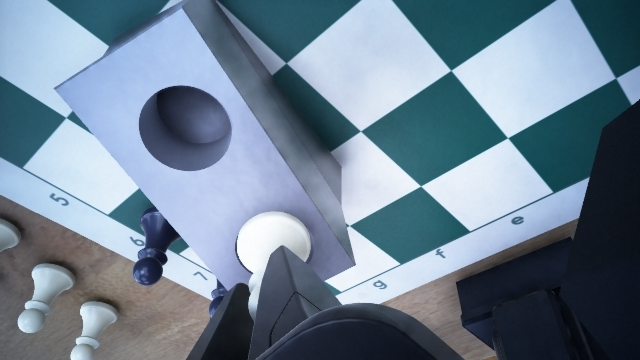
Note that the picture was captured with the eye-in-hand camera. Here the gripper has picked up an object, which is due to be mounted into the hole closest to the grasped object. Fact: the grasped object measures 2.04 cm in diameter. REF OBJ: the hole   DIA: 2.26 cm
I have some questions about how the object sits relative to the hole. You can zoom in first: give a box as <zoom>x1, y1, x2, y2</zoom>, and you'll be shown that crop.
<zoom>190, 140, 360, 310</zoom>
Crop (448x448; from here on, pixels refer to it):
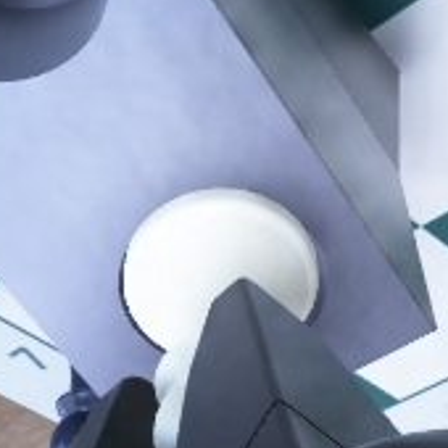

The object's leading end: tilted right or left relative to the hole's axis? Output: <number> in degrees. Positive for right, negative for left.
0.0

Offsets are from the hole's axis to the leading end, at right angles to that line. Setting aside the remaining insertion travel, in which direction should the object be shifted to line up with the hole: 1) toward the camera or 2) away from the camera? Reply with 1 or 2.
2

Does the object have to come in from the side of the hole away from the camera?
No

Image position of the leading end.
[221, 266]

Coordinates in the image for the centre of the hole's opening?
[223, 284]

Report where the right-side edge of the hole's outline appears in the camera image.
[327, 284]

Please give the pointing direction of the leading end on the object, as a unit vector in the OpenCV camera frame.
[-0.08, -0.44, 0.90]

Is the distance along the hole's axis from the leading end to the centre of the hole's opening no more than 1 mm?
yes

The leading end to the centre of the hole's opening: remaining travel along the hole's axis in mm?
0 mm

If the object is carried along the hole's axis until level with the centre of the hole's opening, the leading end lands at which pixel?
[221, 266]

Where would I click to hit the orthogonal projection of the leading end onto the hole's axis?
[223, 285]
